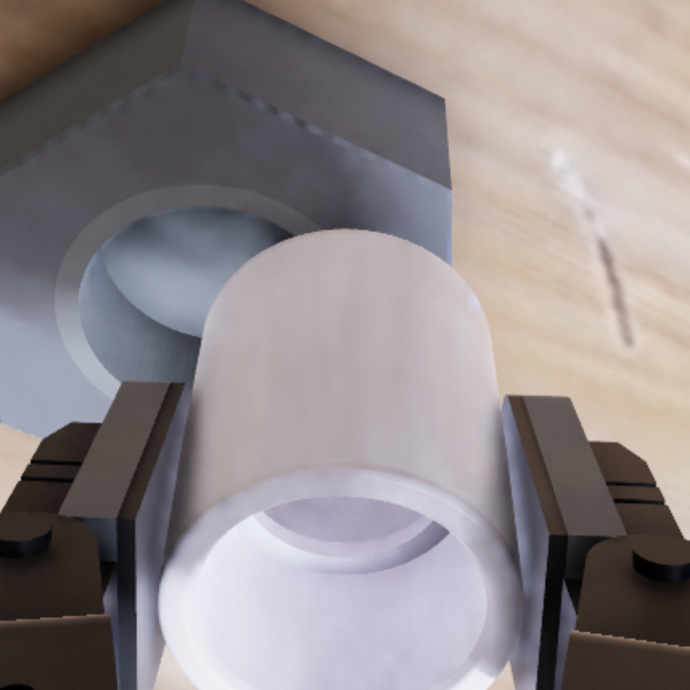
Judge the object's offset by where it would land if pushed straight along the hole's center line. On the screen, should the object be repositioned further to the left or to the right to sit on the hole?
It should be repositioned further to the left.
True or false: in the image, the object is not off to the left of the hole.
True
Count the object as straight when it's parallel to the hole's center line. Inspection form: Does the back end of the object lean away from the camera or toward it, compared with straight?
The back end leans 5° toward the camera.
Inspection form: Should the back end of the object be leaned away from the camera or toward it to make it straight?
The back end should be leaned 5° away from the camera.
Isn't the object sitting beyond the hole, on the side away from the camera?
No
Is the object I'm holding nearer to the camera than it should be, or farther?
It's nearer than it should be.
